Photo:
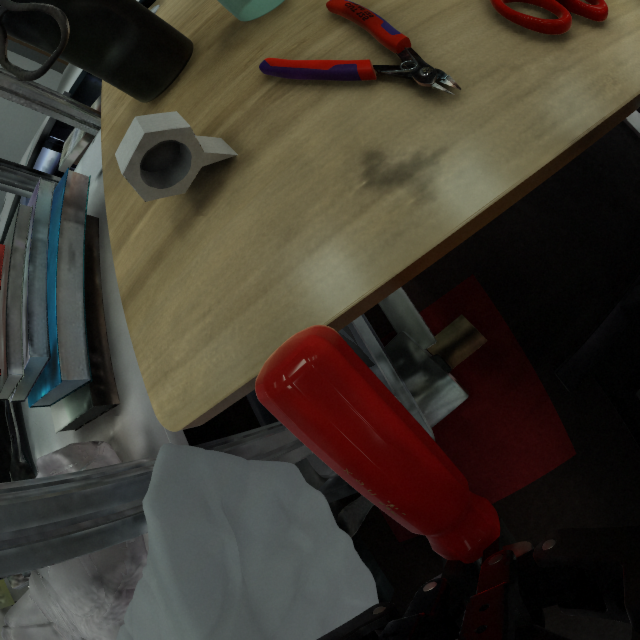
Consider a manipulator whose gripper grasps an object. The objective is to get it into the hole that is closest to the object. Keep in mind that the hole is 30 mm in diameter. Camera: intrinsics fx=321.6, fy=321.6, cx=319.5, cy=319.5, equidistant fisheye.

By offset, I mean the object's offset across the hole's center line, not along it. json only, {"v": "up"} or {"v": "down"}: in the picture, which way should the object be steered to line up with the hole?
{"v": "down"}
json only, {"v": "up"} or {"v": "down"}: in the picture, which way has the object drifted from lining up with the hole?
{"v": "up"}
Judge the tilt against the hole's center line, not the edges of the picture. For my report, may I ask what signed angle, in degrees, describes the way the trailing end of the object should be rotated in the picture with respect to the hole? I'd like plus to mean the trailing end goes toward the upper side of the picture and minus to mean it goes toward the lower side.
+25°
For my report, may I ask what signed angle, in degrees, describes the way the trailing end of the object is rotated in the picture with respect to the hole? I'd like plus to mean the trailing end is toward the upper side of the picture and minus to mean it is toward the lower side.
-25°
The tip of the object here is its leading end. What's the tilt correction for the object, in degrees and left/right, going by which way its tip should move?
11° right
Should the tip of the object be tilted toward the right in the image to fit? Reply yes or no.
yes
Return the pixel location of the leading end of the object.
(279,347)
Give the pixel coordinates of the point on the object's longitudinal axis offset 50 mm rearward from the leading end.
(390,460)
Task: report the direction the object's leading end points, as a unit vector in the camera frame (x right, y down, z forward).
[-0.67, -0.74, -0.12]
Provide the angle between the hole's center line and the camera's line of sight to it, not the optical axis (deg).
31 deg
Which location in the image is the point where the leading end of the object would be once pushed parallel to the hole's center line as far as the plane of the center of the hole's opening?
(152,148)
